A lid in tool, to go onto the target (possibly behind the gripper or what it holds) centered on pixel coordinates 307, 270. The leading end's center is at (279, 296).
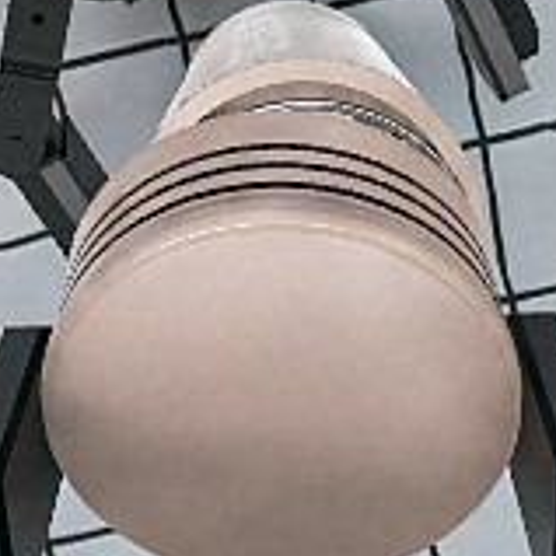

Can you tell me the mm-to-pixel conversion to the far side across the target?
6.1
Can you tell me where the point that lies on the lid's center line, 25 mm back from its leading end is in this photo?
(279, 410)
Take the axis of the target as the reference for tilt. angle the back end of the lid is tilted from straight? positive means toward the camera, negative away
-19°
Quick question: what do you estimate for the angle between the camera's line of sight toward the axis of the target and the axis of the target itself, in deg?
16°
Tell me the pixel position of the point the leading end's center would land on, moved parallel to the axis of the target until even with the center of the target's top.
(278, 271)
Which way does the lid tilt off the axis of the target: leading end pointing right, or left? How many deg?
right, 2°
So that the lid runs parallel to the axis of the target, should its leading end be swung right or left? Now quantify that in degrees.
left, 2°
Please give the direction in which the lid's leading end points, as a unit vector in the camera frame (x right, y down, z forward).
[0.04, -0.49, 0.87]
